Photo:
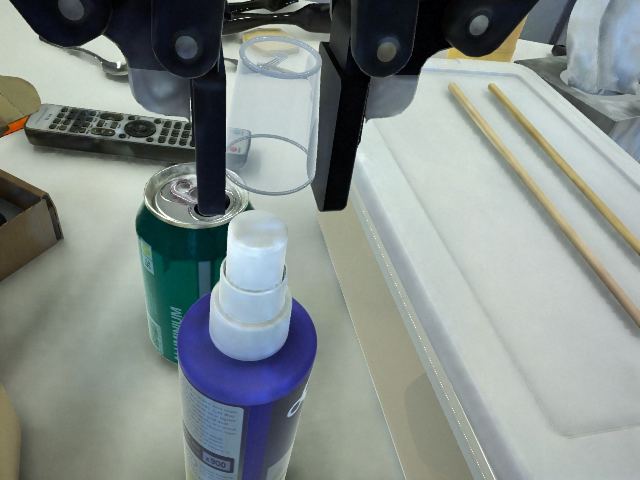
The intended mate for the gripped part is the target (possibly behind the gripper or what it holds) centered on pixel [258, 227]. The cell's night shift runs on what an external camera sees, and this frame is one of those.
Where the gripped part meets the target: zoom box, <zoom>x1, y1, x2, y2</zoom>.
<zoom>50, 0, 390, 340</zoom>
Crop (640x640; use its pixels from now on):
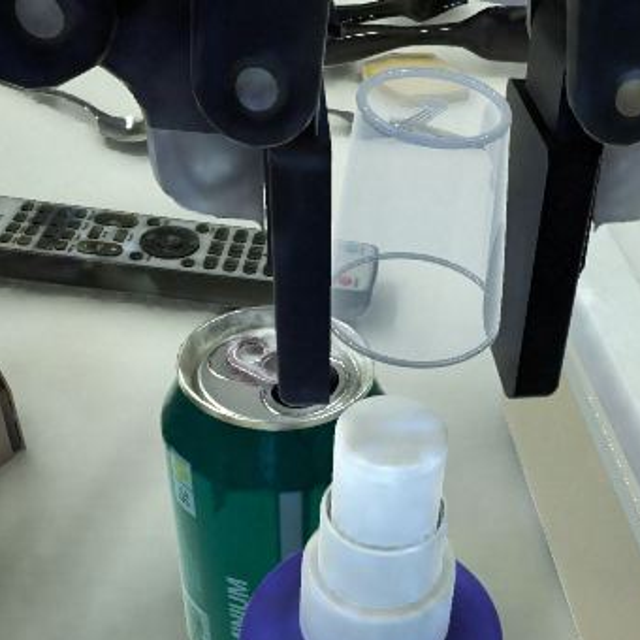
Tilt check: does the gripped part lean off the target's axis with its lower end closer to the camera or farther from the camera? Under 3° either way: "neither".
farther
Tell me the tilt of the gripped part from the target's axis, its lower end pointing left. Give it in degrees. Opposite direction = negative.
1
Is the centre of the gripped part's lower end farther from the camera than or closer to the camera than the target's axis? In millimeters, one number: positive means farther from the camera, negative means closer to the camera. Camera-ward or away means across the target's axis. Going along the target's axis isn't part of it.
3.3
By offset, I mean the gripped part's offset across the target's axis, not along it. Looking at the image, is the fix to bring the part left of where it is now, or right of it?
The fix is to bring it left.
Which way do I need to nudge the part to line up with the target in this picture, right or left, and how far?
Left, 1.2 mm
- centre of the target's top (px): [392, 428]
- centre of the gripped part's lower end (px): [412, 309]
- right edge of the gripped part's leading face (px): [501, 320]
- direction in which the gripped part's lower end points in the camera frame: [-0.16, 0.68, 0.71]
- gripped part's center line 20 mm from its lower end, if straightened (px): [424, 181]
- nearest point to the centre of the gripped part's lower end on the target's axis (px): [402, 322]
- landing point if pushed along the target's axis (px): [401, 415]
